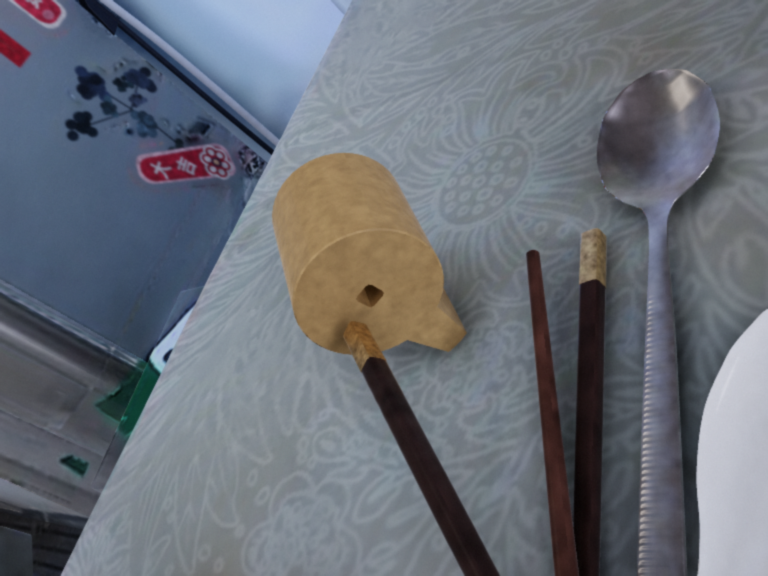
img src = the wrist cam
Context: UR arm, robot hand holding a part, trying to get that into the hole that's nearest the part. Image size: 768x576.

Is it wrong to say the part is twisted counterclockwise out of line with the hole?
No
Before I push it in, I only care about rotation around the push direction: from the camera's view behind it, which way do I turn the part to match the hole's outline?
Clockwise
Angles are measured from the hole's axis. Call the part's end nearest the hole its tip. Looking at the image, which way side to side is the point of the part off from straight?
Left
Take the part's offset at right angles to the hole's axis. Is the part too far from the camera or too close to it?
Too far from the camera, by 6.0 mm.
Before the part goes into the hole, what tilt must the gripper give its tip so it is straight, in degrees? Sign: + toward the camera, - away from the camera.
+4°
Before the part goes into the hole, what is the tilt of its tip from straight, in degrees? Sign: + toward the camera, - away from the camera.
-4°
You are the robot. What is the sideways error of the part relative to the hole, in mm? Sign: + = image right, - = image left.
-8.8 mm
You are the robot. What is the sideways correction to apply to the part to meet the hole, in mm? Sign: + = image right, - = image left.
+8.8 mm
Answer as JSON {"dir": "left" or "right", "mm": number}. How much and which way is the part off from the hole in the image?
{"dir": "left", "mm": 8.8}
